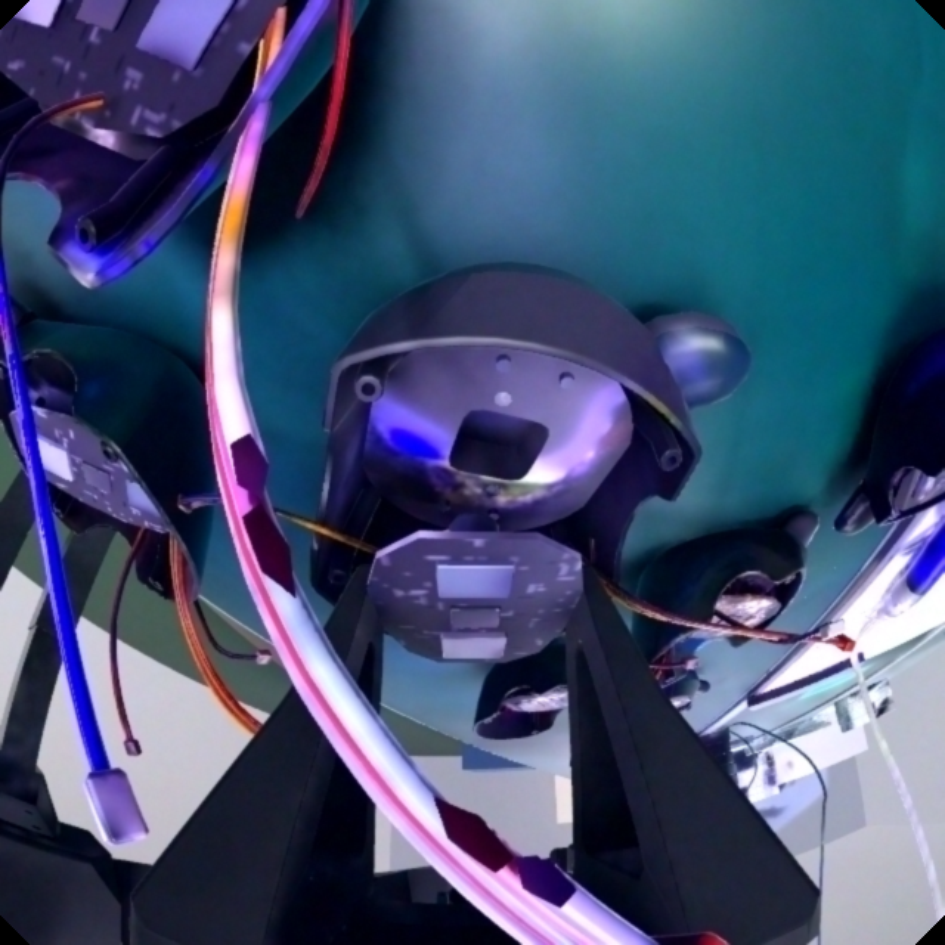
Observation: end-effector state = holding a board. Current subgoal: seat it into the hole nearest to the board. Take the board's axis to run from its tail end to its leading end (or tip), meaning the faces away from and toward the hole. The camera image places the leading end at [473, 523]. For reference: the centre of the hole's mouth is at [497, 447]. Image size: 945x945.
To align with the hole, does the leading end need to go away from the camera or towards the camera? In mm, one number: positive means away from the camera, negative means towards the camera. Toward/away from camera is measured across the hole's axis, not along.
-12.6
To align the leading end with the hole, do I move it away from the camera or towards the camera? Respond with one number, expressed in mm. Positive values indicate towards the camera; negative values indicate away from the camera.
12.6
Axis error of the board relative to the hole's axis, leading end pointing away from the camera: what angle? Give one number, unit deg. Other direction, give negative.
-1
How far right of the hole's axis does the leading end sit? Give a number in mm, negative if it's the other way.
-6.2
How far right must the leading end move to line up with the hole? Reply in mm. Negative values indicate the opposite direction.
6.2
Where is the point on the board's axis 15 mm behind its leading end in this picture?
[474, 578]
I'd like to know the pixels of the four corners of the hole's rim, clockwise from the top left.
[467, 405], [555, 426], [522, 483], [444, 468]
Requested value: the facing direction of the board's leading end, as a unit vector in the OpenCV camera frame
[-0.01, -0.75, 0.66]
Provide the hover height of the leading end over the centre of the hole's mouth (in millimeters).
13.0 mm
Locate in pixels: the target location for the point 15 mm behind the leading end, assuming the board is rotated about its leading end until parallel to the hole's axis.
[474, 578]
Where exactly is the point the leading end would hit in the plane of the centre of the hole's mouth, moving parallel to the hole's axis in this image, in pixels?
[473, 482]
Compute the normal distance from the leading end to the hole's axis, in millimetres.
14.0 mm
